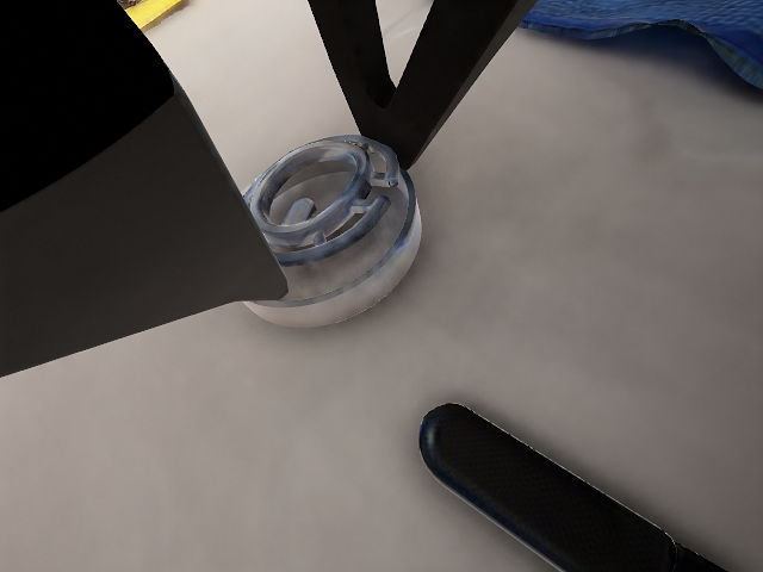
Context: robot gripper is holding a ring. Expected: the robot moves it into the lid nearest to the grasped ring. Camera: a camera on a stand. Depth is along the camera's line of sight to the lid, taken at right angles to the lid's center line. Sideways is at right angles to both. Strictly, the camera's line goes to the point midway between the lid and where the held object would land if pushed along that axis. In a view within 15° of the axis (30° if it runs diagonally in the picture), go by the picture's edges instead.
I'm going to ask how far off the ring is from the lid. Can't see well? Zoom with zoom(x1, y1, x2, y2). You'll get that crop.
zoom(110, 80, 540, 510)
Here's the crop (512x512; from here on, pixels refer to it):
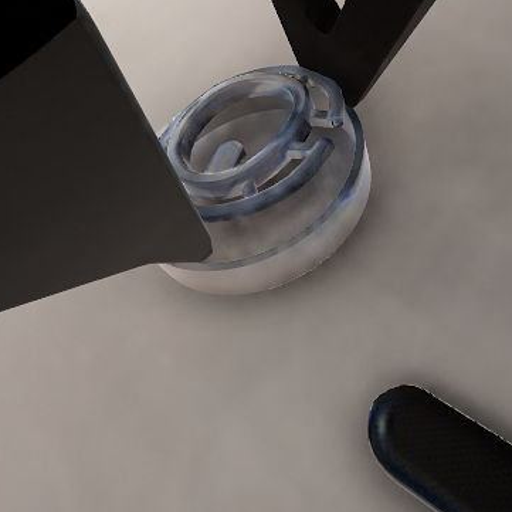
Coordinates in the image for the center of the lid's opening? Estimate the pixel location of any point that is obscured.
x=239, y=162
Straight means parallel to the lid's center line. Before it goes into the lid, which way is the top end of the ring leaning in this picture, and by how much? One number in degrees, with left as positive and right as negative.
3°
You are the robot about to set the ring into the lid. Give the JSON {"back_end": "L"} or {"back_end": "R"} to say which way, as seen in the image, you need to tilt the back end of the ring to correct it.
{"back_end": "R"}
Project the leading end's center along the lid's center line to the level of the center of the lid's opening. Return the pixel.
x=256, y=153
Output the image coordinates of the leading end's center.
x=249, y=139
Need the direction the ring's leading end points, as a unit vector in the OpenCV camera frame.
[0.33, 0.60, 0.73]
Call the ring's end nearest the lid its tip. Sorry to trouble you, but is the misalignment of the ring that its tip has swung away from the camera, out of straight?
No
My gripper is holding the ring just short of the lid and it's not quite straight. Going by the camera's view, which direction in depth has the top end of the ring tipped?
Away from the camera
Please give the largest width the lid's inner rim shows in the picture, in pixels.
238
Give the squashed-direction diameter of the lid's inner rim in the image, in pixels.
160
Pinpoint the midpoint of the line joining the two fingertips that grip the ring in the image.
x=261, y=155
